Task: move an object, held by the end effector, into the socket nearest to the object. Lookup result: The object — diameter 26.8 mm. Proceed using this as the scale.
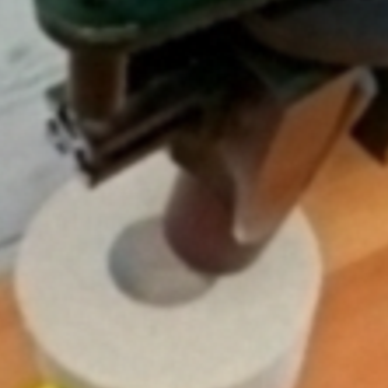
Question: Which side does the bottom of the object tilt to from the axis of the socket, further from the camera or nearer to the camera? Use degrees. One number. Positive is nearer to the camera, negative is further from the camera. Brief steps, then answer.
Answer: Bottom at (215, 227)
10 mm back along its center line: (224, 208)
If it were straight, that would be at (216, 200)
The difference has a component of 7.3 px nearer to the camera
At about 3.21 px/mm, that's 7.3 / 3.21 = 2.3 mm
Its top leans asin(2.3 / 10) = 13° that way, so its bottom points further from the camera
Answer: -13

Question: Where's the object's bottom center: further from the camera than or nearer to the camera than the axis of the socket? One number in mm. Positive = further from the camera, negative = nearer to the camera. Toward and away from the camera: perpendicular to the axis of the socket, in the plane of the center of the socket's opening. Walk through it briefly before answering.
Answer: Bottom at (215, 227), socket at (164, 258)
Gap along the axis ≈ 6.5 mm
Pushed straight in, it lands at (214, 242)
Its miss has a component of 15.7 px further from the camera
Scale that way ≈ 3.13 px/mm
Offset = 15.7 / 3.13 = 5.0 mm
Answer: 5.0

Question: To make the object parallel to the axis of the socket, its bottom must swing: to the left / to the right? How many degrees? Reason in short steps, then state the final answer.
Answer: Bottom at (215, 227)
10 mm back along its center line: (224, 208)
If it were straight, that would be at (216, 200)
The difference has a component of 7.8 px to the right
At about 4.25 px/mm, that's 7.8 / 4.25 = 1.8 mm
Its top leans asin(1.8 / 10) = 10° that way, so its bottom points to the left
Answer: 10 degrees right

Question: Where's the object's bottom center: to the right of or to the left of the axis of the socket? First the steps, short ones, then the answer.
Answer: Bottom at (215, 227), socket at (164, 258)
Gap along the axis ≈ 6.5 mm
Pushed straight in, it lands at (214, 242)
Its miss has a component of 49.5 px to the right
Scale that way ≈ 3.94 px/mm
Offset = 49.5 / 3.94 = 12.6 mm
Answer: right
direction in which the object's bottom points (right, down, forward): [-0.09, 0.37, 0.93]
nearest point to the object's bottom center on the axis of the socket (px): (164, 243)
